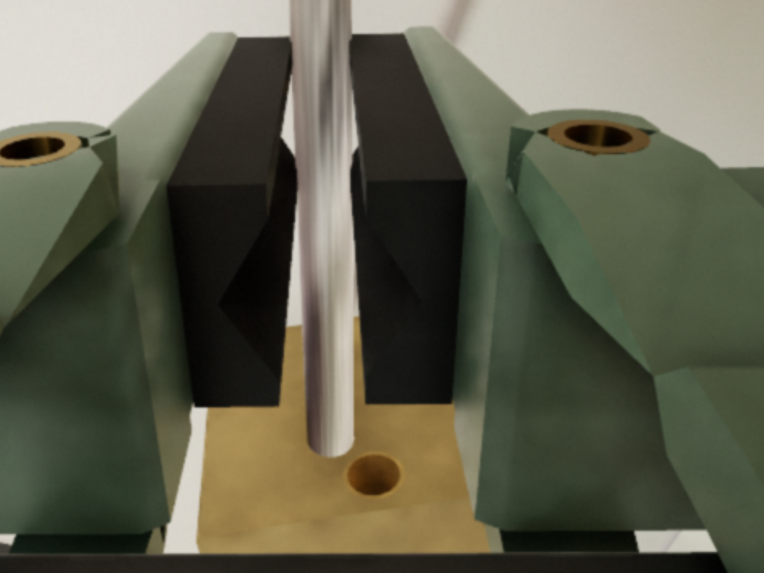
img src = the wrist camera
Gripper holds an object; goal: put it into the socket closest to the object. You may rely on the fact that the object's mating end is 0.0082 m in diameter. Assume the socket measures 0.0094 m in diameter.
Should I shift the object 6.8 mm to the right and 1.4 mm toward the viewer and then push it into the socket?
No. Tilt the object's tail end 5 degrees to the left, pivoting on its leading end. Then make that move, and guide it straight in.
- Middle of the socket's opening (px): [373, 474]
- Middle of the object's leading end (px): [330, 441]
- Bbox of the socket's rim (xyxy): [347, 454, 400, 495]
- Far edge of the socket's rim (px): [370, 454]
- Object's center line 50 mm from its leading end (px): [324, 181]
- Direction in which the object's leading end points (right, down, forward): [0.03, 0.90, 0.44]
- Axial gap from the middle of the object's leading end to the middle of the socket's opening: 7.7 mm
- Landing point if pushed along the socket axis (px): [335, 473]
